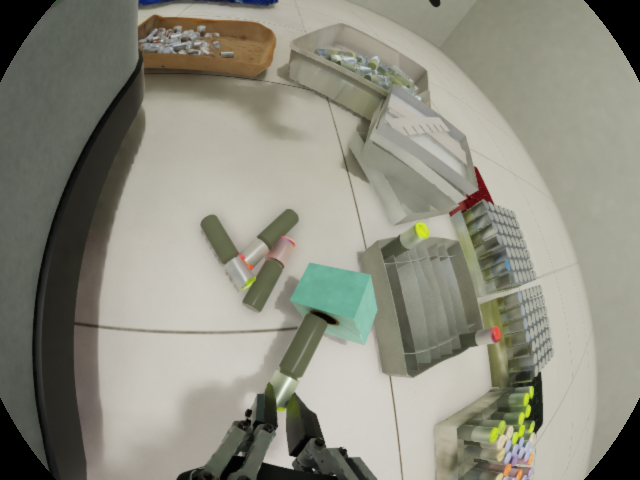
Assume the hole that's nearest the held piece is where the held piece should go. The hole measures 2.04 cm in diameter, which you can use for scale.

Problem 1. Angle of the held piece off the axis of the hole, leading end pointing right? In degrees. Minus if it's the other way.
1
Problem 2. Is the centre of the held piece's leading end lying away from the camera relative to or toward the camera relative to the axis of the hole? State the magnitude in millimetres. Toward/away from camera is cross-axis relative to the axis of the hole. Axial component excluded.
Hard to tell from this view: probably between 5.0 mm toward and 8.0 mm away. I'd look again from closer, or from another side.
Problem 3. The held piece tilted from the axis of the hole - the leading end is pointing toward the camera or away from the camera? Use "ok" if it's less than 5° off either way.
ok
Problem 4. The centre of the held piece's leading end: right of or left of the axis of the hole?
left
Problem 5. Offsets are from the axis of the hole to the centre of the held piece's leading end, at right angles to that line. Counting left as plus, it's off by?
5.1 mm
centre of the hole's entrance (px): (324, 318)
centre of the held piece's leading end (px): (317, 318)
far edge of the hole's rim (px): (322, 321)
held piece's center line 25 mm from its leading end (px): (303, 346)
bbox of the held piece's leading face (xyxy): [306, 312, 328, 324]
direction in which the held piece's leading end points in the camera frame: [0.42, -0.77, 0.48]
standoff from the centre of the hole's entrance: 2.2 mm
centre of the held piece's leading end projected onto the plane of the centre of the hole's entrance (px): (318, 316)
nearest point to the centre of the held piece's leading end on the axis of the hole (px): (323, 320)
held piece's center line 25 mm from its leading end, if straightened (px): (303, 346)
